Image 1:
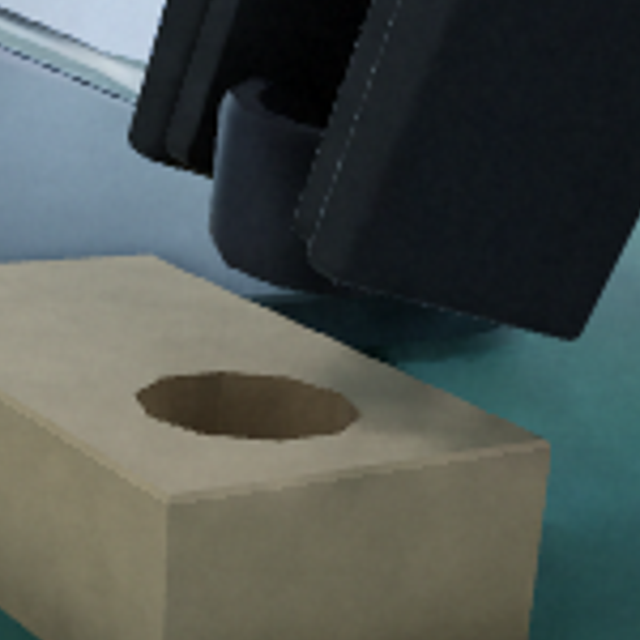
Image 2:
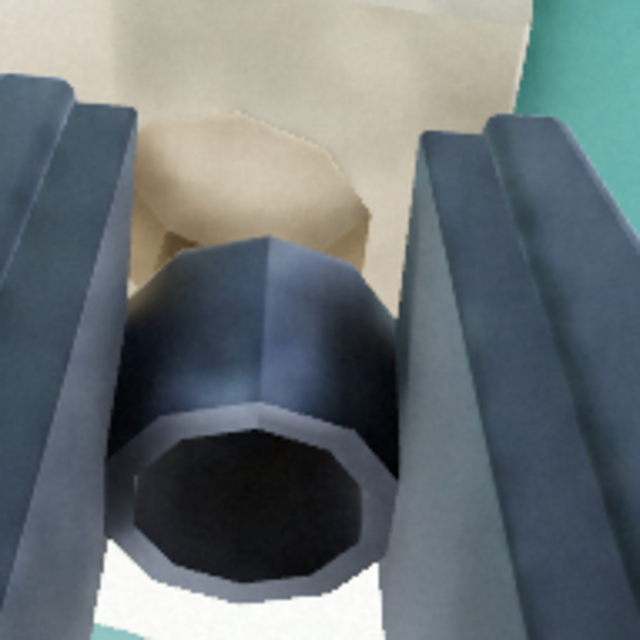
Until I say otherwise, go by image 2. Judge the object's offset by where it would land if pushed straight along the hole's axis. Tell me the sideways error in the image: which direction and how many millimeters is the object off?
Right, 3 mm

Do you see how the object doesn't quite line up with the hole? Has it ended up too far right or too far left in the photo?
It's ended up too far right.

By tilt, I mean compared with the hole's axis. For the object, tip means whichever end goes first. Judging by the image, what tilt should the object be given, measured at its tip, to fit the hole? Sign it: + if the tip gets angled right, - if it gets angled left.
7.3°

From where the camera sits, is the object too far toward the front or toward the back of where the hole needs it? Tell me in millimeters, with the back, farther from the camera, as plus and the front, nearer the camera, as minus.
-3 mm

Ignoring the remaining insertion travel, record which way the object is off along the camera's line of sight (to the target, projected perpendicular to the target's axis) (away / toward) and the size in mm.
Toward, 3 mm

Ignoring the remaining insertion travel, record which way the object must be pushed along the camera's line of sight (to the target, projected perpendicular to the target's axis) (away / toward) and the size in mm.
Away, 3 mm
